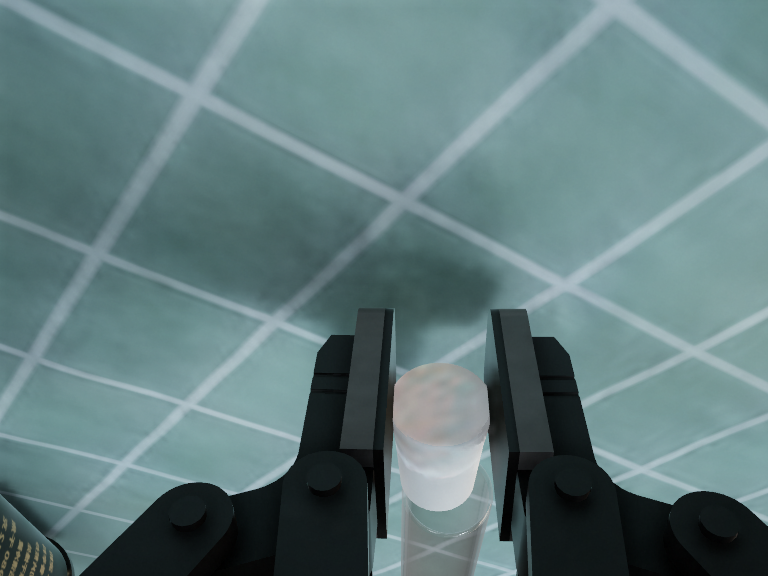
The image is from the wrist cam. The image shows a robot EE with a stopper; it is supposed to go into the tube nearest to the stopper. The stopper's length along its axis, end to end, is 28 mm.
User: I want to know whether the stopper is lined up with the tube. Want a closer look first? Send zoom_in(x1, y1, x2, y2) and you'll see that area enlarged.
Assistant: zoom_in(320, 336, 560, 576)
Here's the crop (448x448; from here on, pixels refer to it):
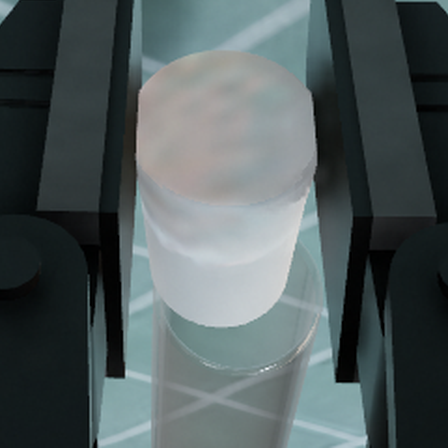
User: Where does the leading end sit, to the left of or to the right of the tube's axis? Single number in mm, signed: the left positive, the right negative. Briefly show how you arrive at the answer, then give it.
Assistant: Leading end at (218, 267), tube at (237, 290)
Gap along the axis ≈ 2.2 mm
Pushed straight in, it lands at (218, 274)
Its miss has a component of 21.5 px to the left
Scale that way ≈ 8.63 px/mm
Offset = 21.5 / 8.63 = 2.5 mm
Final answer: 2.5
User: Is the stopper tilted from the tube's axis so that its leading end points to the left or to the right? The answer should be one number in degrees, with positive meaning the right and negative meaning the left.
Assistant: 2
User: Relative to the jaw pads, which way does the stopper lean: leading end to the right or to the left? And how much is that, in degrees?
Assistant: 0 degrees
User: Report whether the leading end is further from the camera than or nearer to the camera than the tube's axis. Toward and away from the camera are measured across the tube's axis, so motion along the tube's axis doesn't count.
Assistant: further
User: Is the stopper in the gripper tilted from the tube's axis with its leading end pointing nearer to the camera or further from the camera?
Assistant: nearer
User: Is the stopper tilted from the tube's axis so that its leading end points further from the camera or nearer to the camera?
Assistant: nearer
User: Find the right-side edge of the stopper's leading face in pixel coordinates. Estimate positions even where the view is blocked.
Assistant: (288, 276)
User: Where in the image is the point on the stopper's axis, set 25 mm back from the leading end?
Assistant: (225, 140)
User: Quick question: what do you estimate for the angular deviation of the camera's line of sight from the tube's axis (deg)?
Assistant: 22 degrees
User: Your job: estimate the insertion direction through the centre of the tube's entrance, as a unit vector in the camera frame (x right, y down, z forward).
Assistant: [0.02, 0.60, 0.80]
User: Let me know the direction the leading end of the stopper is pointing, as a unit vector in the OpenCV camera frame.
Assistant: [0.02, 0.70, 0.71]
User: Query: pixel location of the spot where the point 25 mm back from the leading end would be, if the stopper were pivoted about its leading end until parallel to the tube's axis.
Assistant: (228, 168)
